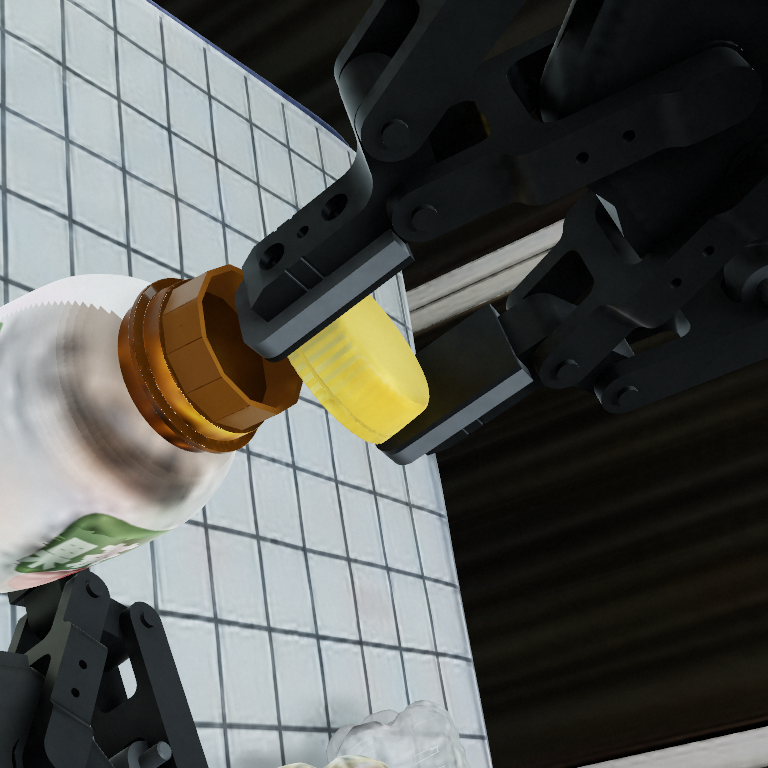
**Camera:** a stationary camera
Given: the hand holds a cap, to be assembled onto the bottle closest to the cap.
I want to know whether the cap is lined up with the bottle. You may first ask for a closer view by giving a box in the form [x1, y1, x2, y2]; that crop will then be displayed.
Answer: [110, 210, 460, 560]
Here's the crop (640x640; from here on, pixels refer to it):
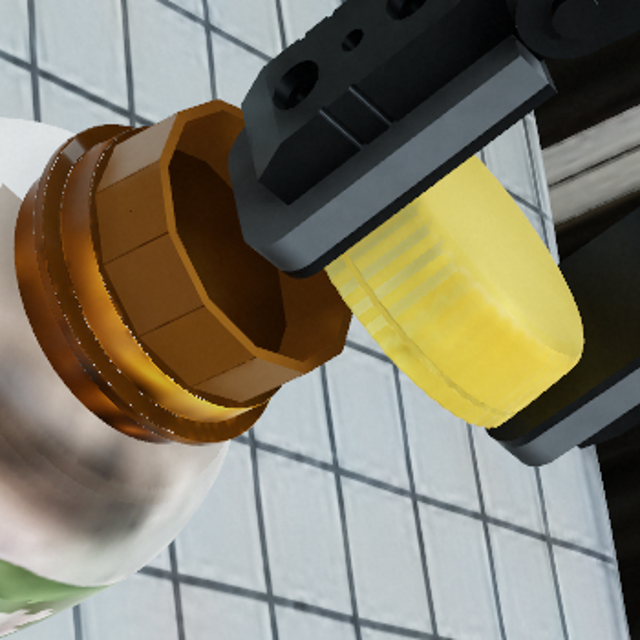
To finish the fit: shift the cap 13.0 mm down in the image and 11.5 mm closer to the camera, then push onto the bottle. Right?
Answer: Not yet. That move goes the wrong way. Tilt the cap's rear end 12 degrees down in the image and 14 degrees closer to the camera, pivoting on its leading end. Move the cap 13.0 mm up in the image and 11.5 mm closer to the camera. Then slide it straight on.
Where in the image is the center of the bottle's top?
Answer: (262, 234)
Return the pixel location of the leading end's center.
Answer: (400, 291)
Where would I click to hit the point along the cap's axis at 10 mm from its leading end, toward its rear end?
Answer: (465, 243)
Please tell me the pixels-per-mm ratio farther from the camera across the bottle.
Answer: 4.8
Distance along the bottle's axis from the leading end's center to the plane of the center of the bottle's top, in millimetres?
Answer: 6.7 mm
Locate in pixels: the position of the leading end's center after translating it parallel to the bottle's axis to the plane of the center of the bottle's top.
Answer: (357, 311)
